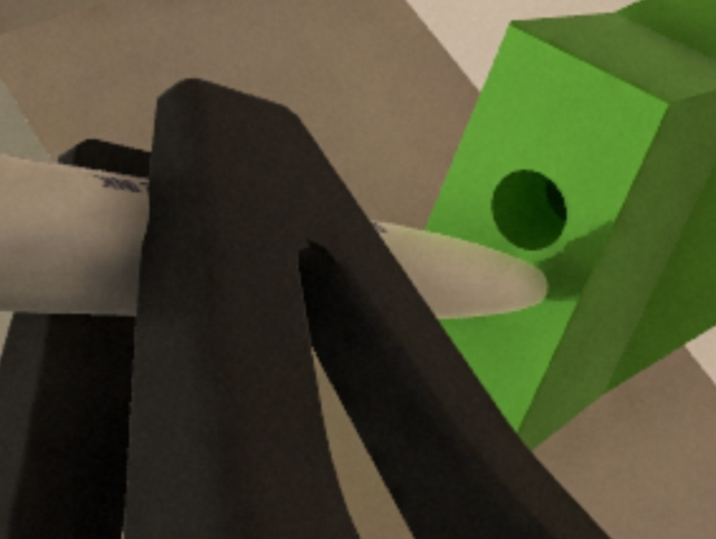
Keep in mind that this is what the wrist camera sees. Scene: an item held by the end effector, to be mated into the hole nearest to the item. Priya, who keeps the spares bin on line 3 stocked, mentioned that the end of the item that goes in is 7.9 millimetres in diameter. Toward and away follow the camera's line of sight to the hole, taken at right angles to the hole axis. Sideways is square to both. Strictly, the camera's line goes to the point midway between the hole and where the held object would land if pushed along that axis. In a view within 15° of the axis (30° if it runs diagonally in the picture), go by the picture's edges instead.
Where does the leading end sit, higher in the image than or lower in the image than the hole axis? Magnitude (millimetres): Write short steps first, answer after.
Leading end at (531, 285), hole at (528, 210)
Gap along the axis ≈ 1.5 mm
Pushed straight in, it lands at (536, 283)
Its miss has a component of 69.9 px down in the image
Scale that way ≈ 8.63 px/mm
Offset = 69.9 / 8.63 = 8.1 mm
Final answer: 8.1 mm lower

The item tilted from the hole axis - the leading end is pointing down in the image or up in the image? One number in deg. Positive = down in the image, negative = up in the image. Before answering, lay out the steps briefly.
Leading end at (531, 285)
50 mm back along its center line: (273, 260)
If it were straight, that would be at (283, 414)
The difference has a component of 143.6 px up in the image
At about 12.06 px/mm, that's 143.6 / 12.06 = 11.9 mm
Its rear end leans asin(11.9 / 50) = 14° that way, so its leading end points down in the image
Final answer: 14
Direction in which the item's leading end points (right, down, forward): [0.60, 0.21, 0.77]
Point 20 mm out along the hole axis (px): (449, 241)
